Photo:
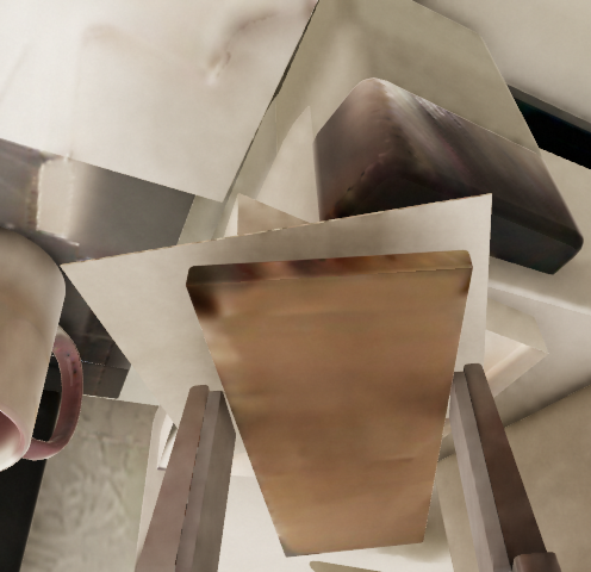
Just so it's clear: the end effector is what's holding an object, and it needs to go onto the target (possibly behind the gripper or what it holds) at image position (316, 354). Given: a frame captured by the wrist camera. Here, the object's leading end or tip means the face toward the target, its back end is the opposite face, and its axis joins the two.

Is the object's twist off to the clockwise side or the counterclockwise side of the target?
clockwise

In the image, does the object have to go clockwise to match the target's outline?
No.

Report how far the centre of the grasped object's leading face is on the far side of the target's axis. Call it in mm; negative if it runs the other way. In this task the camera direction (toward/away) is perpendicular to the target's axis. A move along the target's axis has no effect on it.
7.3

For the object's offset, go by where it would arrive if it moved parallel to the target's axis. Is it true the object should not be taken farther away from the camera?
Yes

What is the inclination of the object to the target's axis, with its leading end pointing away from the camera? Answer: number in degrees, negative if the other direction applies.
1

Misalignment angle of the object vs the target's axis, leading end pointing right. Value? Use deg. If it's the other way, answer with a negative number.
3

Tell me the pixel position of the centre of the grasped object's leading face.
[348, 438]

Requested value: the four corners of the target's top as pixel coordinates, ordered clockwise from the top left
[58, 265], [493, 193], [482, 412], [200, 460]

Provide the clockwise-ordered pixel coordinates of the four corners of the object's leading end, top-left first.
[188, 263], [467, 247], [431, 530], [282, 542]

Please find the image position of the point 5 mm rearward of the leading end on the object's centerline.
[348, 455]

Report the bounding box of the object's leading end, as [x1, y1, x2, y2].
[188, 247, 467, 542]

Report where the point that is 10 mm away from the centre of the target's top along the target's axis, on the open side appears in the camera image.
[318, 383]

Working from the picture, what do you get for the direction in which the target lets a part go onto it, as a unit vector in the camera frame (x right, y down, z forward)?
[-0.13, -0.74, 0.66]

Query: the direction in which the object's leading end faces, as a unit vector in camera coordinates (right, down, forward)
[-0.07, -0.73, 0.68]

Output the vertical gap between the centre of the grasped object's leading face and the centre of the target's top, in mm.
24.0 mm

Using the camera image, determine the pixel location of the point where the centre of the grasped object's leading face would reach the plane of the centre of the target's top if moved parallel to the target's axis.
[340, 366]

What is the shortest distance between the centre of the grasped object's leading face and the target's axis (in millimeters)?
9.9 mm
